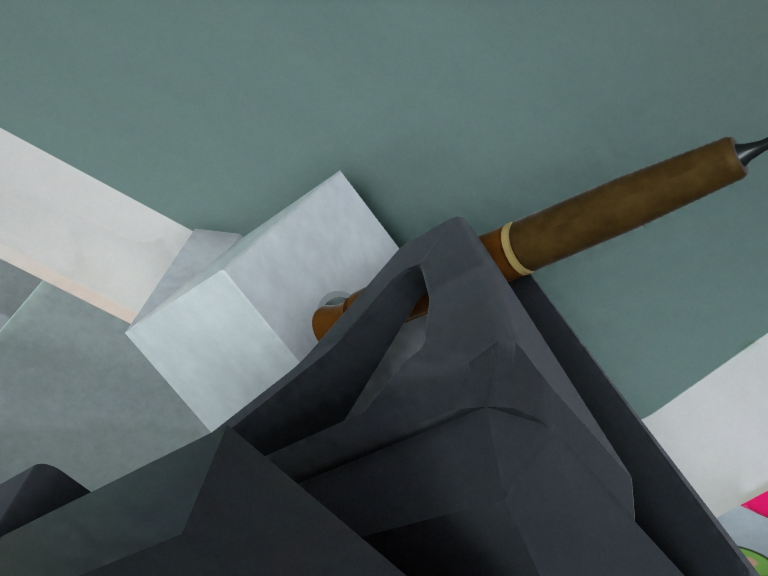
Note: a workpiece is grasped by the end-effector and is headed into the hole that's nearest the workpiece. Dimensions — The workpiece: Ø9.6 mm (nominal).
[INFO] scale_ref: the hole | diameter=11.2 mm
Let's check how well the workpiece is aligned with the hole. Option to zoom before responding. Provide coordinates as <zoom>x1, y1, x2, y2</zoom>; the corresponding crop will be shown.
<zoom>240, 220, 400, 380</zoom>
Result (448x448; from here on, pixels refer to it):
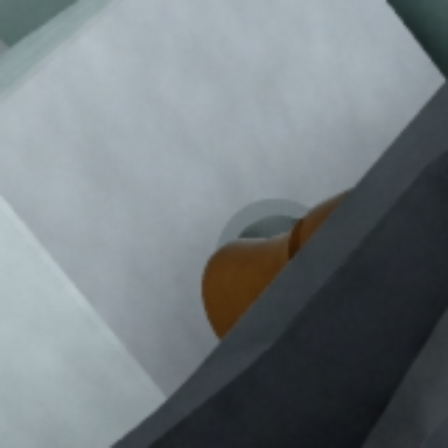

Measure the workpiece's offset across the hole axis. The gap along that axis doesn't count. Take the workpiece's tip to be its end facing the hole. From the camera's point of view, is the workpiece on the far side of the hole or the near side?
The near side

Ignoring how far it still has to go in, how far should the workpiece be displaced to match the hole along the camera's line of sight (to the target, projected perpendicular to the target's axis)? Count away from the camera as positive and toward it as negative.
+8.2 mm

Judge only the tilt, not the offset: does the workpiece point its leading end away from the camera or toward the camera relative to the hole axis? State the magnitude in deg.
Toward, 12°

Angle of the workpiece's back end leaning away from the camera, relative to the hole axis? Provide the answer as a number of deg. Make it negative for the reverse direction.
12
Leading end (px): (244, 305)
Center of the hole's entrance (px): (288, 284)
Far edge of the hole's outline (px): (340, 262)
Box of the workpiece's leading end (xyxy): [196, 244, 290, 368]
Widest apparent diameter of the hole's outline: 143 px
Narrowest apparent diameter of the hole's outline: 113 px
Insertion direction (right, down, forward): [-0.60, 0.27, 0.75]
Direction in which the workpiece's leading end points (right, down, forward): [-0.73, 0.32, 0.60]
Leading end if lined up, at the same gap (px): (323, 269)
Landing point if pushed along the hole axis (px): (210, 320)
